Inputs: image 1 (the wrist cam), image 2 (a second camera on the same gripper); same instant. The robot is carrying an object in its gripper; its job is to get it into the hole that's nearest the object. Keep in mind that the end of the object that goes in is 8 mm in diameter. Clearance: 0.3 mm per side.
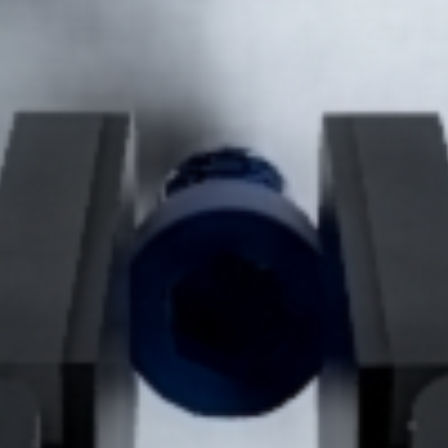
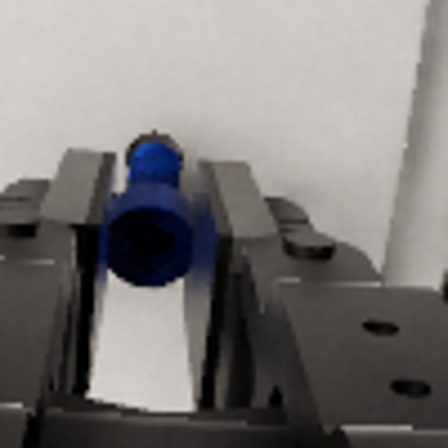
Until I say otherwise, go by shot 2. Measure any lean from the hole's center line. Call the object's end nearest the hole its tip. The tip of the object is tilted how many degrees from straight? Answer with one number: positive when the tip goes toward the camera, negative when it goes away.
+2°

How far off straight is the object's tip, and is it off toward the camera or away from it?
2°, toward the camera
